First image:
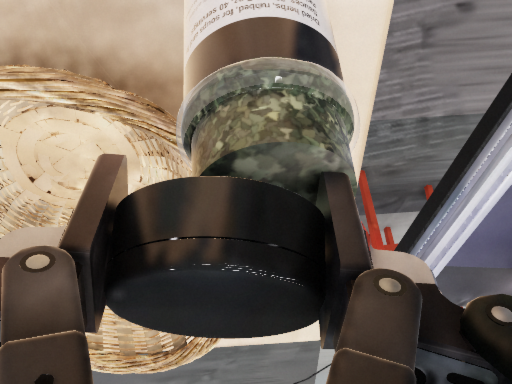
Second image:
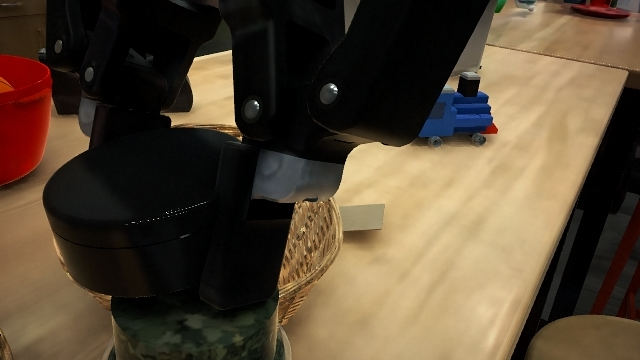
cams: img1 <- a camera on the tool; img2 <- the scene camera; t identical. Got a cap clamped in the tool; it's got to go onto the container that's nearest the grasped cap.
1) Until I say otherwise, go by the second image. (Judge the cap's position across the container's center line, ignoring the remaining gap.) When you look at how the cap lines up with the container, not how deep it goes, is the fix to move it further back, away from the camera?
No

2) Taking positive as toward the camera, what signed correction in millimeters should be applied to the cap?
+12.1 mm

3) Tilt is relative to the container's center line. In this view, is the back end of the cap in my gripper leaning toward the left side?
Yes

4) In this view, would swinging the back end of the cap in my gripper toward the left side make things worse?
Yes

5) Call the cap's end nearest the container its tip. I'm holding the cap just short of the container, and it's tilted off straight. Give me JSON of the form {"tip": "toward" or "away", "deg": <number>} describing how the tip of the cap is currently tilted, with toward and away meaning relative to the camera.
{"tip": "away", "deg": 2}

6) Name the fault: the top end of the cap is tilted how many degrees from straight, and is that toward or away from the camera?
2 degrees toward the camera

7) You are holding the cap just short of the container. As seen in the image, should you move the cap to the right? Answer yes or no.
Yes

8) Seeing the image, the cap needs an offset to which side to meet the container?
The right
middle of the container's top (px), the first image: [274, 196]
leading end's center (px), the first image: [220, 228]
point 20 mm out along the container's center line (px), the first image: [282, 266]
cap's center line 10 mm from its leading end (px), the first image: [218, 268]
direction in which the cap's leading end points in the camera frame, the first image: [0.02, -0.88, 0.48]
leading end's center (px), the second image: [166, 233]
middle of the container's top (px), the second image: [197, 292]
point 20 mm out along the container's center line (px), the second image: [196, 224]
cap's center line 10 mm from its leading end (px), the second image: [158, 200]
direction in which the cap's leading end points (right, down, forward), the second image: [0.07, 0.87, 0.49]
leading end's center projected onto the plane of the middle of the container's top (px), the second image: [168, 267]
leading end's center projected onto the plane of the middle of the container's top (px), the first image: [219, 192]

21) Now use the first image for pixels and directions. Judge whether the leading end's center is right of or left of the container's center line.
left

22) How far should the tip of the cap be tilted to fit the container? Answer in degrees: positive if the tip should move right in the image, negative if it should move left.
-5°
